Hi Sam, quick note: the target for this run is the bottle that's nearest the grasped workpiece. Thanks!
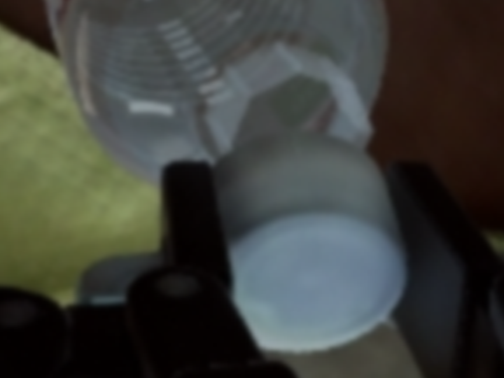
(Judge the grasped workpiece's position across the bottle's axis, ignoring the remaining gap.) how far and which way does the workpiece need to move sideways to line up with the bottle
3.7 mm right
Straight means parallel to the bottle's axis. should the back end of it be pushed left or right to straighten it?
right
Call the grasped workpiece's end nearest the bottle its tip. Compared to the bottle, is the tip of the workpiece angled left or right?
Right.
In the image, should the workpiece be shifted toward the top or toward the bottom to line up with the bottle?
Toward the top
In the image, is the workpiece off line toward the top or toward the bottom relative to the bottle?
Toward the bottom
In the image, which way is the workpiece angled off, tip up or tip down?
Tip up
